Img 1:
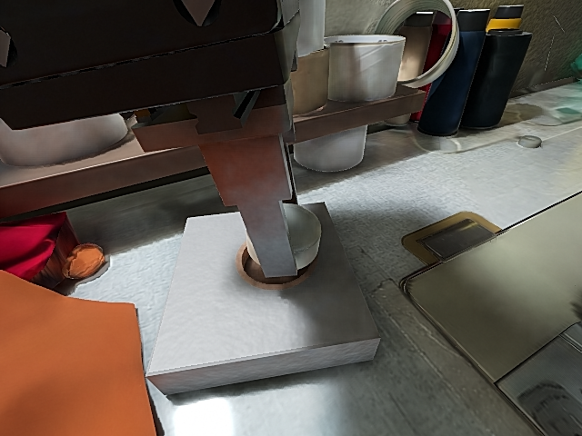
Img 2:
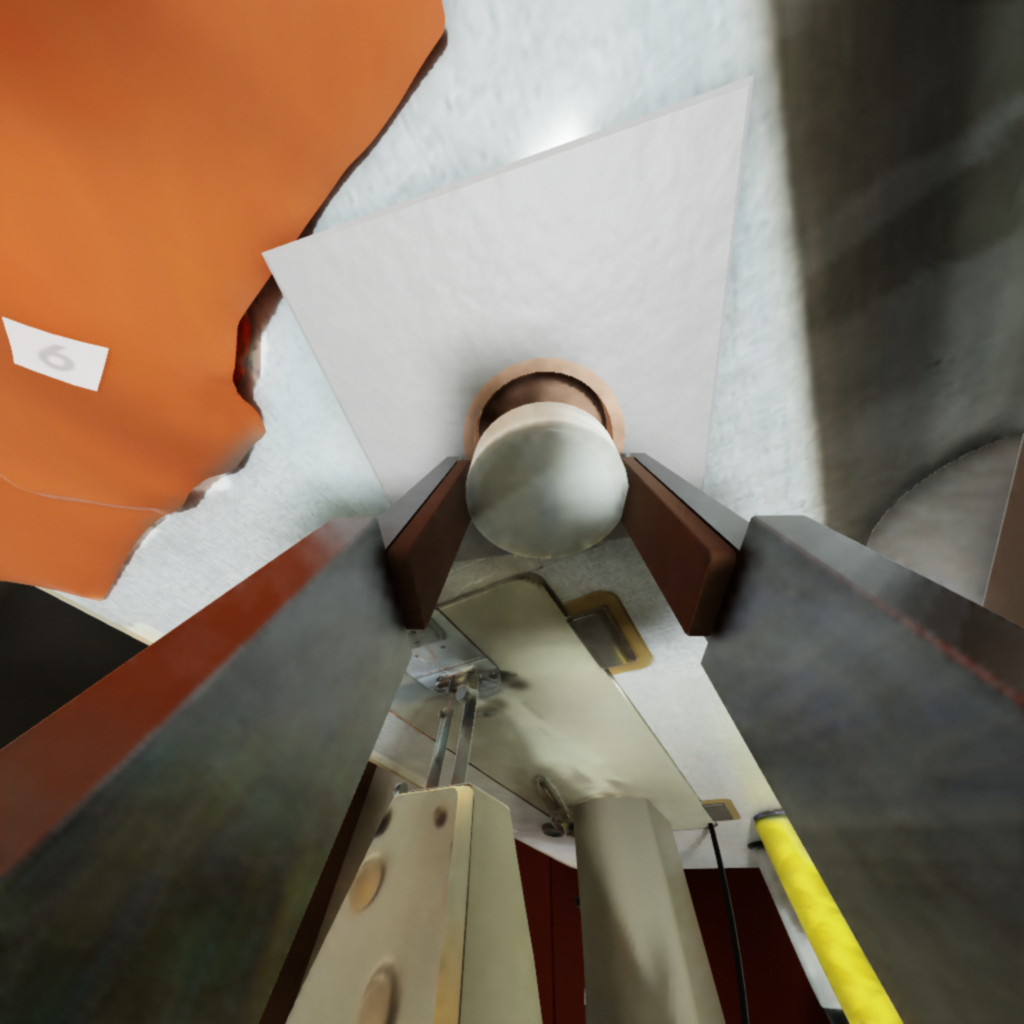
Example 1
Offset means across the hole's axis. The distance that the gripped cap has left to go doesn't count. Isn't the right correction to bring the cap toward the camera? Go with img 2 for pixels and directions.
Yes

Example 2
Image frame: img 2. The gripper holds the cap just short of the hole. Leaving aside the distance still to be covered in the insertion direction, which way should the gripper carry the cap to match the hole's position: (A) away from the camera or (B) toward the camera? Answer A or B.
B

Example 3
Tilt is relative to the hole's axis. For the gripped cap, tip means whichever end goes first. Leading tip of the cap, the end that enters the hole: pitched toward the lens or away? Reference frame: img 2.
Toward the lens

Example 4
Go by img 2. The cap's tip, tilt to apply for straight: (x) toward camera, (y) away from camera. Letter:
y
